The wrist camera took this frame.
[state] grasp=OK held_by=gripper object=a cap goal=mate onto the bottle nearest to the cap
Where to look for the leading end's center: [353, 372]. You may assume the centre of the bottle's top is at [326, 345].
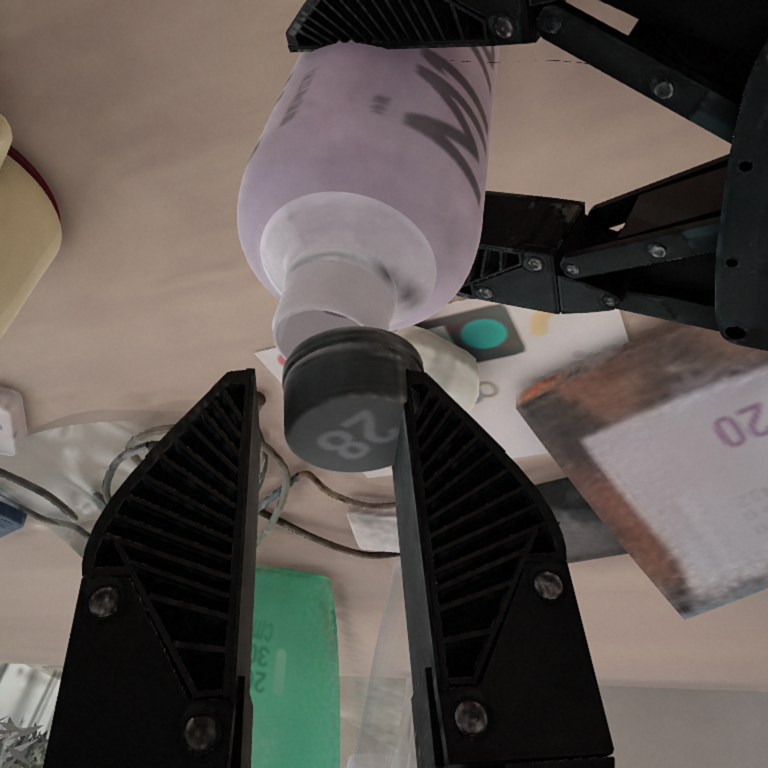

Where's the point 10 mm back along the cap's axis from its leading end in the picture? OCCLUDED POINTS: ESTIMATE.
[355, 409]
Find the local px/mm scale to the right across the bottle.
4.6
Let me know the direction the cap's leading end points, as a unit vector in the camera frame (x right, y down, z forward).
[-0.08, -0.79, 0.61]
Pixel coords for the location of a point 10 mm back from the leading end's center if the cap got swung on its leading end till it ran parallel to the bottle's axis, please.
[344, 408]
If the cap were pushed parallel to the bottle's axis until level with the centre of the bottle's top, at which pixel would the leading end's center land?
[356, 359]
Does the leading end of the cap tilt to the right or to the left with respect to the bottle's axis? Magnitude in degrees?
Left, 13°
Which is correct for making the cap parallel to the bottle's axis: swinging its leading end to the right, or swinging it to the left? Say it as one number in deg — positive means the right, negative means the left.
13
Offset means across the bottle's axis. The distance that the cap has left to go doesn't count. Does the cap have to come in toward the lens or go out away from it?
in
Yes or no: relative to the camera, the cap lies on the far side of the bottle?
Yes
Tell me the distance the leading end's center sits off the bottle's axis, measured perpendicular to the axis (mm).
7 mm
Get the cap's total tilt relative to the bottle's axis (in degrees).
13°
